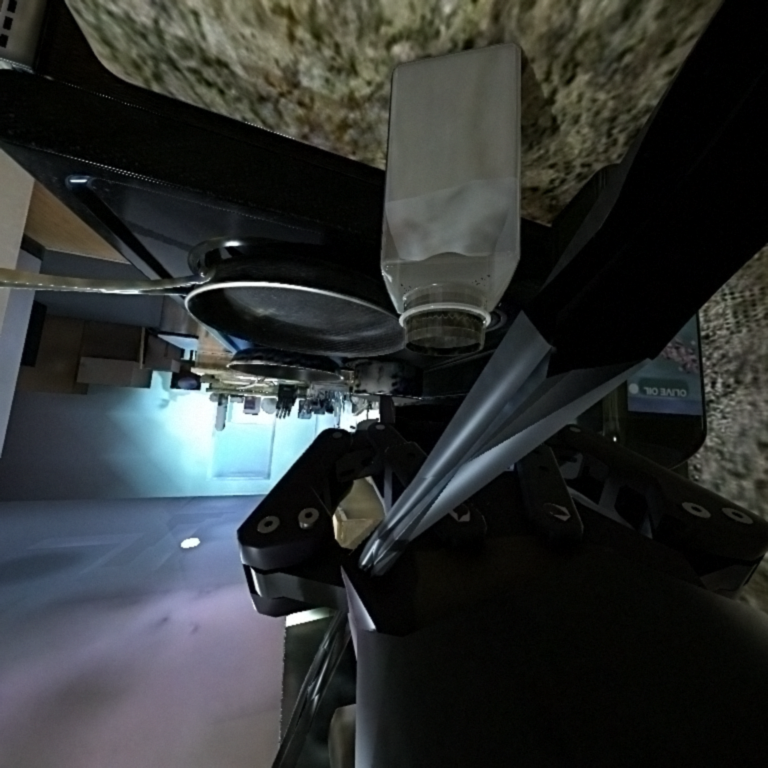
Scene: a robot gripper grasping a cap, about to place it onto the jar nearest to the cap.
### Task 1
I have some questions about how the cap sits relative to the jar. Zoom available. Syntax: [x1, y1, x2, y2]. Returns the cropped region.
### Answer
[360, 280, 540, 460]
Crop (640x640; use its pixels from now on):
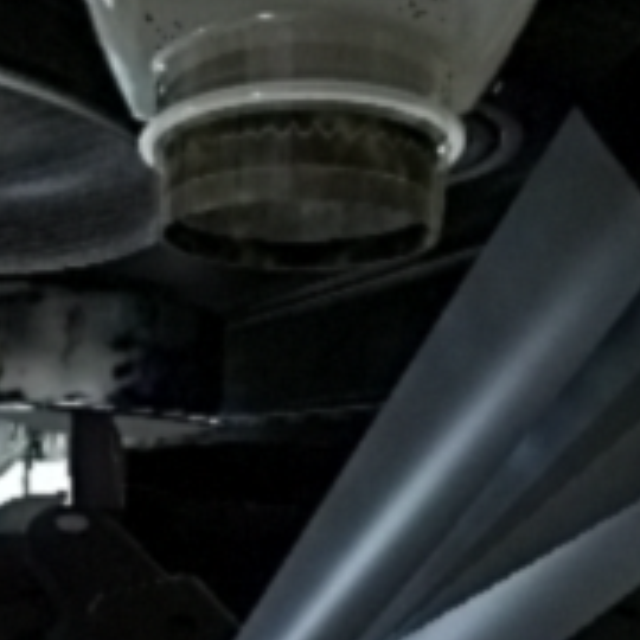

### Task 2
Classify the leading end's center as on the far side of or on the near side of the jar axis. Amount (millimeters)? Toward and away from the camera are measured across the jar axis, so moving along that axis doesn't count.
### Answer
Can't tell exactly from this view: somewhere between 21 mm to the near side and 10 mm to the near side. A closer look or another angle would help.

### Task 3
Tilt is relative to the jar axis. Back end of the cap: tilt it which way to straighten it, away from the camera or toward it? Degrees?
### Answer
Toward the camera, 12°

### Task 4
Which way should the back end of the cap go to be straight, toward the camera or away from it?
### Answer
Toward the camera, by 12°.

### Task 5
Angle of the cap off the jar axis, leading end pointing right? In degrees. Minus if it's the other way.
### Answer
-1

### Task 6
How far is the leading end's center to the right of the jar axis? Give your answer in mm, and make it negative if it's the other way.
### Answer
-1
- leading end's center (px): (280, 468)
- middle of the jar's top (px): (293, 239)
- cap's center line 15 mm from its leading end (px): (279, 563)
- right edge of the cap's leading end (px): (467, 476)
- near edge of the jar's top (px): (295, 198)
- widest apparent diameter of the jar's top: 285 px
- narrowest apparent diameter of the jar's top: 71 px
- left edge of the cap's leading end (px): (108, 461)
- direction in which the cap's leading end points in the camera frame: [0.00, -1.00, -0.09]
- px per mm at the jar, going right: 5.8
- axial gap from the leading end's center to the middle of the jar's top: 41 mm
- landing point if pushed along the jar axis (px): (290, 215)
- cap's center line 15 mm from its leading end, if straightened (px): (277, 566)
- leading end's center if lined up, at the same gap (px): (285, 470)
